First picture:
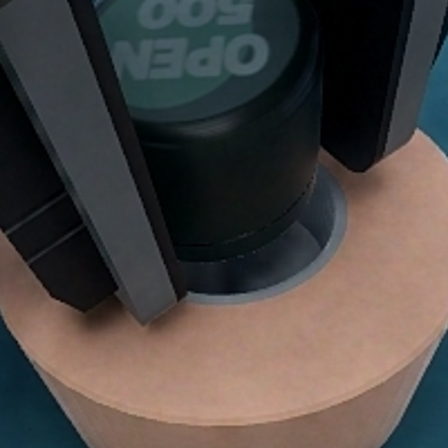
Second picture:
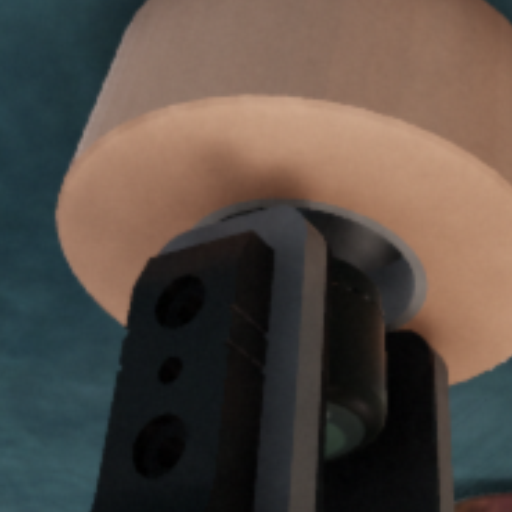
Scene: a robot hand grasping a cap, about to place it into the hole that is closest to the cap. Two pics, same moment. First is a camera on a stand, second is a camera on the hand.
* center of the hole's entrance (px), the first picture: [226, 212]
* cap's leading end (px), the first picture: [210, 176]
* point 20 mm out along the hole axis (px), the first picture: [216, 60]
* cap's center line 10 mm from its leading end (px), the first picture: [199, 112]
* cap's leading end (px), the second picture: [276, 301]
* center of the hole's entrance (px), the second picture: [303, 277]
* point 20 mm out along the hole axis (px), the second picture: [279, 406]
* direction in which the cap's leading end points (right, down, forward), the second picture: [-0.01, -0.80, 0.60]
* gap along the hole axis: 3 mm
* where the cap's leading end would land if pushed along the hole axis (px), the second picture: [280, 281]
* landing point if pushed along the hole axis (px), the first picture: [212, 197]
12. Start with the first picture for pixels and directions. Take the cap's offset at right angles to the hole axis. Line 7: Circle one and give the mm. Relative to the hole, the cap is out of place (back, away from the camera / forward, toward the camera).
Back, away from the camera, 3 mm
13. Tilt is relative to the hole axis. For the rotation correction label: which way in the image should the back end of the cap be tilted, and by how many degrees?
Right, 4°
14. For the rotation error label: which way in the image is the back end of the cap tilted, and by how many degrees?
Left, 4°
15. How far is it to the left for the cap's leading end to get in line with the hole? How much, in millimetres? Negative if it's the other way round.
-2
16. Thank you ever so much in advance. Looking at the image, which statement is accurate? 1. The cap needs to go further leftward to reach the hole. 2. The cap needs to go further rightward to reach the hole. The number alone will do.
2
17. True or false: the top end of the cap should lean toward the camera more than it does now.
False
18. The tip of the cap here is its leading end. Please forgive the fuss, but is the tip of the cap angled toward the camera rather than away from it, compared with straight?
No
